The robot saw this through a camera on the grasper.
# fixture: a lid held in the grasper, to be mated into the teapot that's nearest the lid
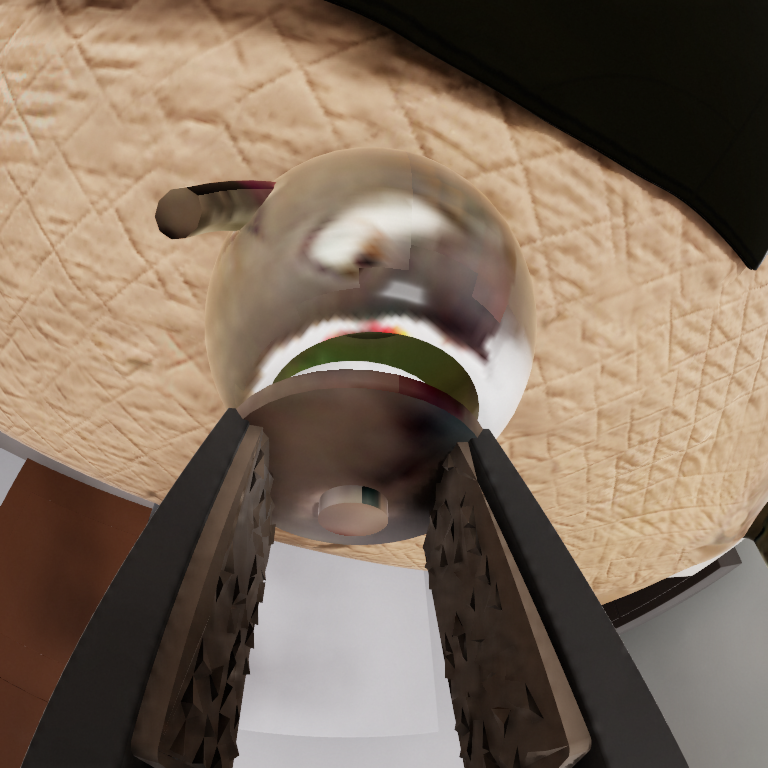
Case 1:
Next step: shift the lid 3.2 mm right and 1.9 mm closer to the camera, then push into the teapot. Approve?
Yes. It's already straight, so go ahead.
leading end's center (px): [355, 437]
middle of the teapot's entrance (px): [372, 423]
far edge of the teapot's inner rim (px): [371, 486]
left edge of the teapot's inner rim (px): [266, 423]
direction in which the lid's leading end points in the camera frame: [-0.02, -0.65, 0.76]
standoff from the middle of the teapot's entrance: 1.6 mm
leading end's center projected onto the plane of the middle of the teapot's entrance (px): [355, 431]
